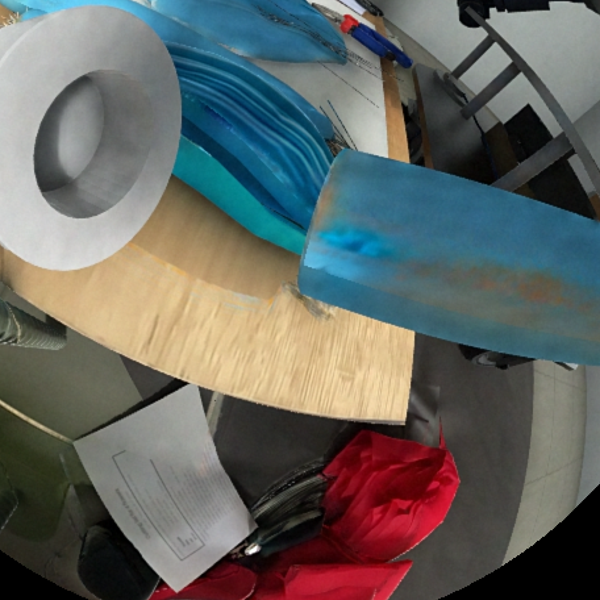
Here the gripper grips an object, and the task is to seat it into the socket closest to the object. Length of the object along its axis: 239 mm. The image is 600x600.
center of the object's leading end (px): [322, 219]
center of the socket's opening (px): [101, 144]
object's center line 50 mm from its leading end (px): [506, 269]
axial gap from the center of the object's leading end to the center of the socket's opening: 55.1 mm
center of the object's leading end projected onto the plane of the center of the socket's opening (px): [148, 165]

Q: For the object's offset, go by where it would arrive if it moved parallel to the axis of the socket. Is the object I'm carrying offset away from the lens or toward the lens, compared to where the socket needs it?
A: It's offset away from the lens.

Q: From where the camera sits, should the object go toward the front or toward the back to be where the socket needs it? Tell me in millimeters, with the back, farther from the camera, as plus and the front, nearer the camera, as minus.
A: -21.3 mm

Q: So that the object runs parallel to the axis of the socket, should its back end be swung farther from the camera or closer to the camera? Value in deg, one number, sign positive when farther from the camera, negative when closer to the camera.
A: 1

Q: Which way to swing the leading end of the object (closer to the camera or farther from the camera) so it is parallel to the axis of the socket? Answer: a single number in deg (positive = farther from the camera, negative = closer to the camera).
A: -1
